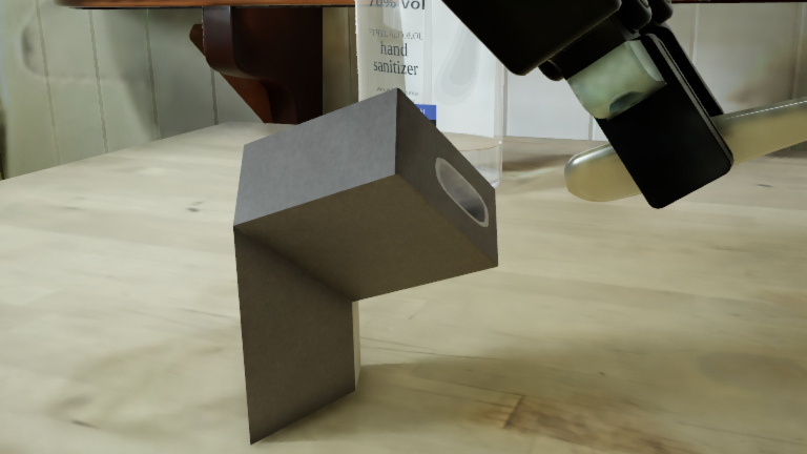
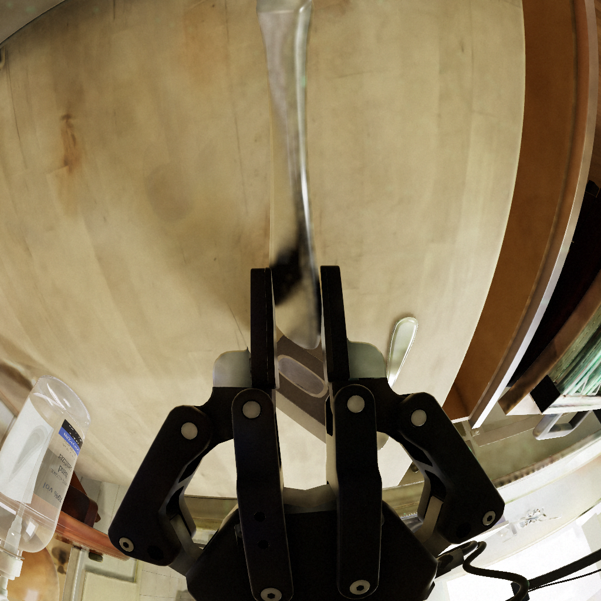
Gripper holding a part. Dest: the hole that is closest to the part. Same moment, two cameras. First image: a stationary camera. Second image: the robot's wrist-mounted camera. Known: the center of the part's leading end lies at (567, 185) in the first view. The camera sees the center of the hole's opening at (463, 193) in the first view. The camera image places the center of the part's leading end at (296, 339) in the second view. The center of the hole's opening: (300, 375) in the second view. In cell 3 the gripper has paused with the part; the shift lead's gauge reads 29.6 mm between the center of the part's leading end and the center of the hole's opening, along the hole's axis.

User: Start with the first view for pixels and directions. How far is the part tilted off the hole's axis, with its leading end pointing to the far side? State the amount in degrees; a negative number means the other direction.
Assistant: 1
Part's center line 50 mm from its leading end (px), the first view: (763, 131)
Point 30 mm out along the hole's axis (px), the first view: (562, 164)
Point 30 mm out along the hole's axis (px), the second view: (297, 351)
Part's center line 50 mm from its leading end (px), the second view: (292, 261)
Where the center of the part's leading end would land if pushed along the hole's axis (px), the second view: (299, 365)
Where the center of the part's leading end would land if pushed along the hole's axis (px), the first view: (469, 212)

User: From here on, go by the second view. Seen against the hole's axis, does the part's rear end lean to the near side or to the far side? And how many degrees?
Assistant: 0°
